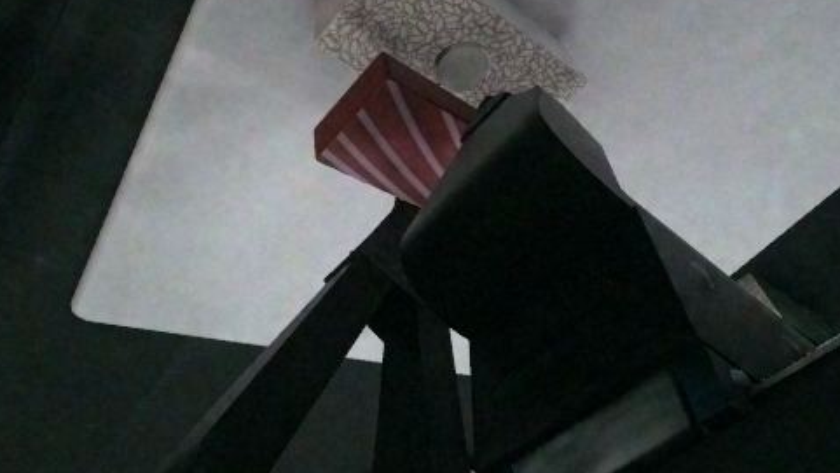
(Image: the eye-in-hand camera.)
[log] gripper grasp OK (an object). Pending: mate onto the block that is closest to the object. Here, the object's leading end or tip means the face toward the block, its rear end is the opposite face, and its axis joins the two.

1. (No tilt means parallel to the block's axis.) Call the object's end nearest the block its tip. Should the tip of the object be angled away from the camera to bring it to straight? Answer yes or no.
yes
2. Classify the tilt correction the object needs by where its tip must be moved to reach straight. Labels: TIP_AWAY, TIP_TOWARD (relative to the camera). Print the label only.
TIP_AWAY
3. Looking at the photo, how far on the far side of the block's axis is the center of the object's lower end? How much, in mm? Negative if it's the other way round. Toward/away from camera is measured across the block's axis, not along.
+8
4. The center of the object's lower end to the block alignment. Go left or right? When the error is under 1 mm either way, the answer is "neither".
Right
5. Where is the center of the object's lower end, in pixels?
[473, 161]
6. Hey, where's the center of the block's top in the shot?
[463, 69]
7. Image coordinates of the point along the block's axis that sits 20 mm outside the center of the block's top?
[482, 115]
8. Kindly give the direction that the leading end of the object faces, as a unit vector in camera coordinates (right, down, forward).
[-0.21, -0.64, 0.74]
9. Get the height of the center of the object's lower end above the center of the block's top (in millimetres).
26
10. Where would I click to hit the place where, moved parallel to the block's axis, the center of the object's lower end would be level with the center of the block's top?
[450, 98]
